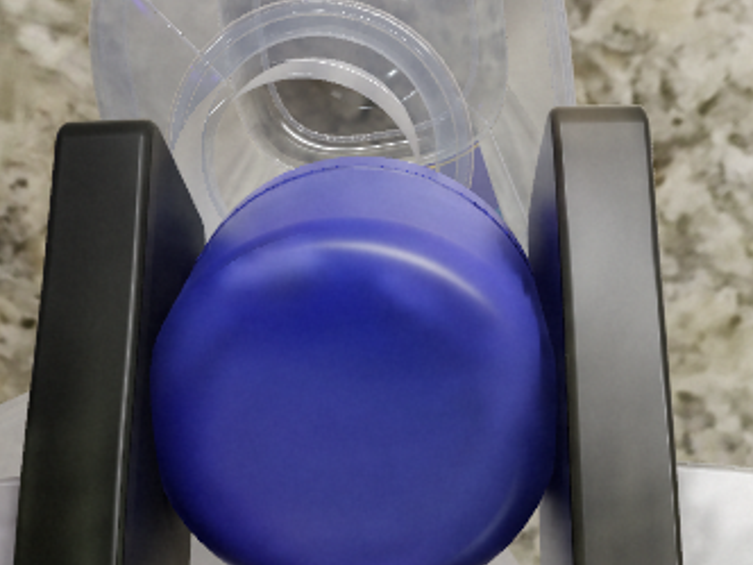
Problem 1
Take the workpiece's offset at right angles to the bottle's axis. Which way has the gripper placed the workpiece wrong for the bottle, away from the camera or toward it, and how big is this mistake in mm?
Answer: Away from the camera, 8.6 mm.
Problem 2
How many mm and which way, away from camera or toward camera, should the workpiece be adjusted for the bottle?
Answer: 8.6 mm toward the camera.
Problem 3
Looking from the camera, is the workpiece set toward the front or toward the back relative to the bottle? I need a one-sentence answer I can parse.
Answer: It is set toward the back.
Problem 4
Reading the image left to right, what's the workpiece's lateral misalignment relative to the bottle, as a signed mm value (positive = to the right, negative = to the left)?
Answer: +7.7 mm
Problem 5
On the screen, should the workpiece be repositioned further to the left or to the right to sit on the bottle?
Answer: It should be repositioned further to the left.
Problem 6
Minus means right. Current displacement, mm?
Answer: -7.7 mm
